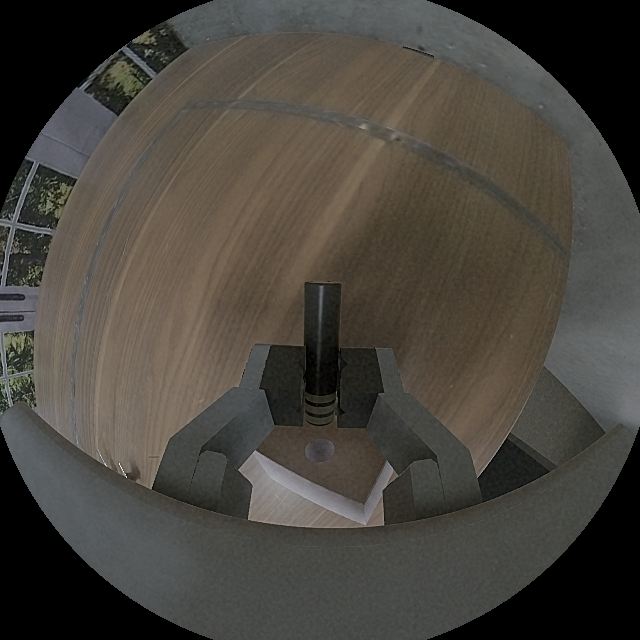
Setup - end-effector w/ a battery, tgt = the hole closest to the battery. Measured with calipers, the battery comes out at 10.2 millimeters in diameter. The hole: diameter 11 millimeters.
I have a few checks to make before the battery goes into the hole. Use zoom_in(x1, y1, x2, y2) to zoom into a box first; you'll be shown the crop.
zoom_in(190, 270, 410, 490)
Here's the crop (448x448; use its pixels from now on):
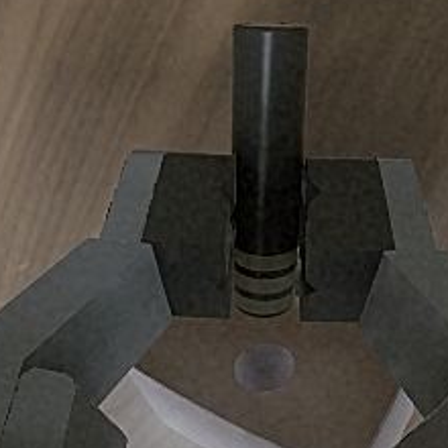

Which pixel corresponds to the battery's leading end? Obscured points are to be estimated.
[262, 304]

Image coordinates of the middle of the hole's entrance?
[264, 366]

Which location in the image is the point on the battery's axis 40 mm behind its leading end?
[270, 57]

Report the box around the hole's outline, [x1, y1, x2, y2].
[234, 343, 293, 391]

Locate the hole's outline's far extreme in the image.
[257, 344]

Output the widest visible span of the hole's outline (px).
60 px

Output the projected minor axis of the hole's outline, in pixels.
48 px

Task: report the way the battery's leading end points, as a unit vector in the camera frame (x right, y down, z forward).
[-0.03, 0.97, 0.24]

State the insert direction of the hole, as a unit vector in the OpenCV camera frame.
[0.17, 0.89, 0.42]

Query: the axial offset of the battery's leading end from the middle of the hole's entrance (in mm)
15.4 mm

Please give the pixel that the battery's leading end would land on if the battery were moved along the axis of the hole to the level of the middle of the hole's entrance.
[277, 355]

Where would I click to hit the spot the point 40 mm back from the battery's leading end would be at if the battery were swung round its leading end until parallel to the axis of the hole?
[204, 79]

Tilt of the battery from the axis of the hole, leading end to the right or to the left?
Left

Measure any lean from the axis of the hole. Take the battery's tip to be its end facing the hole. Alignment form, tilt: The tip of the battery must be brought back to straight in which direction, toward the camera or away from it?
The tip must be brought back 9° away from the camera.

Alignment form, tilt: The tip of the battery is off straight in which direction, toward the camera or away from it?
The tip is off straight by 9° toward the camera.

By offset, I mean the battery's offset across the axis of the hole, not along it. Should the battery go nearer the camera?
Yes
